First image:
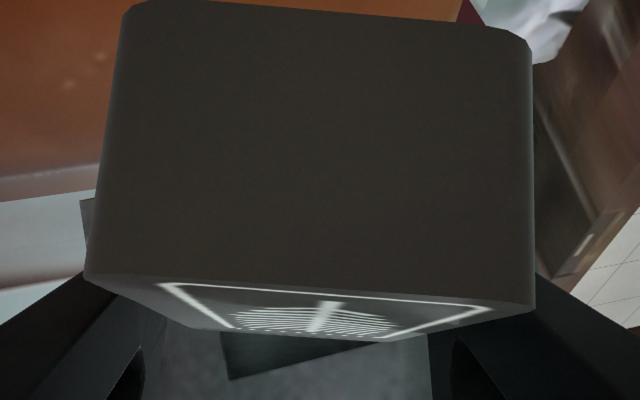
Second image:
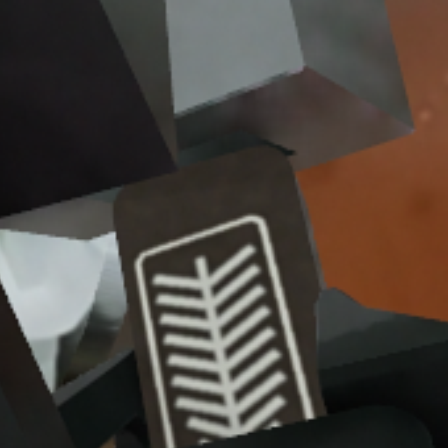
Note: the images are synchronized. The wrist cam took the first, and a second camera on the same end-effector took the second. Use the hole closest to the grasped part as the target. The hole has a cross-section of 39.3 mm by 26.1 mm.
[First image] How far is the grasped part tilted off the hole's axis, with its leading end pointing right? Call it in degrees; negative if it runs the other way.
+2

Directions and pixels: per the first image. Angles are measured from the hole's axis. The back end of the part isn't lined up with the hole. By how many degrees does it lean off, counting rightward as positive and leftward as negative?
-2°

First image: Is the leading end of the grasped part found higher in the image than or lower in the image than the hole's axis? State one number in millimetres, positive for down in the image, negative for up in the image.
-1.0

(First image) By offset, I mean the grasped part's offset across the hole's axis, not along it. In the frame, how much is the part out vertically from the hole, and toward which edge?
1.0 mm, toward the top edge

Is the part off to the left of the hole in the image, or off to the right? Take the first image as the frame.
It's off to the left.

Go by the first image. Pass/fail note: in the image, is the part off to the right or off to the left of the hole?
Off to the left

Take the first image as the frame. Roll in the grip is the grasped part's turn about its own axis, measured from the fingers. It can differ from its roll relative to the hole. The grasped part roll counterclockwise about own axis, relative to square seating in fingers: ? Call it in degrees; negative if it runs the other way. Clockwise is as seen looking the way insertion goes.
-1

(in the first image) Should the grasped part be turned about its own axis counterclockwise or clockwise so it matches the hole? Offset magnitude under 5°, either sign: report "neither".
counterclockwise

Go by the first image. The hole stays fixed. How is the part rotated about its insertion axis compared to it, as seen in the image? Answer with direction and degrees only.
clockwise 18 degrees

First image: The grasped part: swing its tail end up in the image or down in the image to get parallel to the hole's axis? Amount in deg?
up, 7°

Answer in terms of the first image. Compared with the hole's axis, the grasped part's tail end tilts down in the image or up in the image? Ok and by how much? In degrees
down, 7°
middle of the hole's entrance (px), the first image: [317, 285]
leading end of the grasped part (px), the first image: [295, 275]
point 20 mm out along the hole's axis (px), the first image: [327, 255]
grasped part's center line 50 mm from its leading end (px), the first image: [301, 216]
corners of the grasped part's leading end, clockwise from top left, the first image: [218, 212], [380, 224], [375, 341], [206, 330]
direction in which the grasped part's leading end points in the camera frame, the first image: [-0.05, 0.24, 0.97]
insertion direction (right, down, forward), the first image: [-0.08, 0.36, 0.93]
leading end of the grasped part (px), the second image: [207, 182]
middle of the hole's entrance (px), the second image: [182, 172]
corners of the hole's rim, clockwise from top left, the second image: [63, 193], [240, 129], [298, 152], [135, 208]
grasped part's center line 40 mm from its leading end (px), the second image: [250, 378]
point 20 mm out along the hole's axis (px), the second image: [203, 271]
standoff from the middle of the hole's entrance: 2.9 mm
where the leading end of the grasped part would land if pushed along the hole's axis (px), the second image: [204, 168]
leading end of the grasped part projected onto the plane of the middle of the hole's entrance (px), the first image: [295, 279]

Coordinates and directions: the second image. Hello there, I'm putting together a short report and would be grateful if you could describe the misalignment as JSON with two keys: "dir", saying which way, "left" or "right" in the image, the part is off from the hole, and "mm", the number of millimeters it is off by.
{"dir": "right", "mm": 4.3}
